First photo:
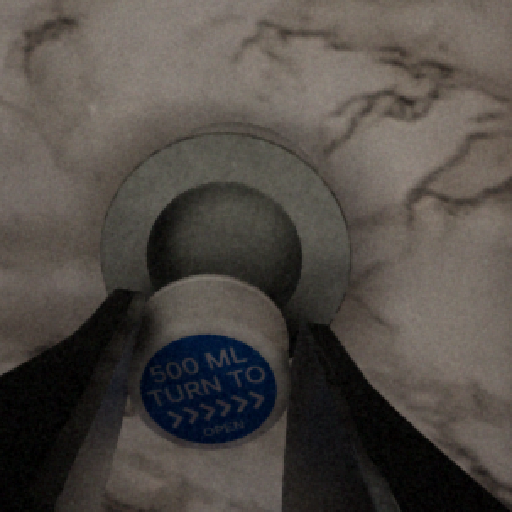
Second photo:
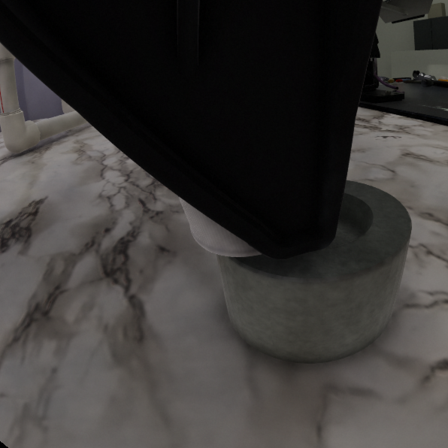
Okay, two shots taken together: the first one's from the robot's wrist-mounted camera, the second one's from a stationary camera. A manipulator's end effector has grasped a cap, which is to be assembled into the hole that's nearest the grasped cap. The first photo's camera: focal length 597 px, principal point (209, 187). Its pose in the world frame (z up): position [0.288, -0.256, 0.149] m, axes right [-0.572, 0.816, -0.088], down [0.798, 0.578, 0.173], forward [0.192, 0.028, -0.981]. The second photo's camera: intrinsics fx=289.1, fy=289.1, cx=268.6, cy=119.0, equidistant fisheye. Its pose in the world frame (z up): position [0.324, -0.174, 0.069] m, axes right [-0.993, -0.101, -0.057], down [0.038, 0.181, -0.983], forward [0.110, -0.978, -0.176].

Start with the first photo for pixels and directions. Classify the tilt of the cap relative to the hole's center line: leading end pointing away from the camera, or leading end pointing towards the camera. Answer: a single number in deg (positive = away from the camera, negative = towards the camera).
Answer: -11

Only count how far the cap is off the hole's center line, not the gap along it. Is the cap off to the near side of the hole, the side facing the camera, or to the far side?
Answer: far

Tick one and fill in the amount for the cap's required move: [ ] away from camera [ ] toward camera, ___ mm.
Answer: Toward camera, 15.8 mm

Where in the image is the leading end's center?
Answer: (210, 340)

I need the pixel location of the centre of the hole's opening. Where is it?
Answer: (223, 258)

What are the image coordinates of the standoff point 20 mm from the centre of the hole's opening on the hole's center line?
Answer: (216, 292)

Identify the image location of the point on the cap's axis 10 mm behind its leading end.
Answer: (209, 373)

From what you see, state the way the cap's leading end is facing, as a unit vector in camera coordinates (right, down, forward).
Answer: [0.03, -0.37, 0.93]

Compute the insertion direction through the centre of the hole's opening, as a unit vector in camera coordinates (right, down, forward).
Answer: [0.09, -0.17, 0.98]

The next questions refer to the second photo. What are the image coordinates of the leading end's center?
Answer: (253, 210)

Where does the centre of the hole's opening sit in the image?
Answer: (312, 214)

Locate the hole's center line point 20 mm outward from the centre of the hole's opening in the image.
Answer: (311, 141)

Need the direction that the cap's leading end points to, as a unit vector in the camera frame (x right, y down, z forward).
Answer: [0.21, 0.93, 0.32]

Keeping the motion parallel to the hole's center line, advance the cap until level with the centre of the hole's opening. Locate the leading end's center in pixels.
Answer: (255, 228)

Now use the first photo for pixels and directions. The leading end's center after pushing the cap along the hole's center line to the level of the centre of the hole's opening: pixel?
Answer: (212, 330)

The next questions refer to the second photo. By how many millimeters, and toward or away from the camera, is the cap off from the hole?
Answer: 6.1 mm toward the camera.

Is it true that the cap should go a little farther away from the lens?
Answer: Yes
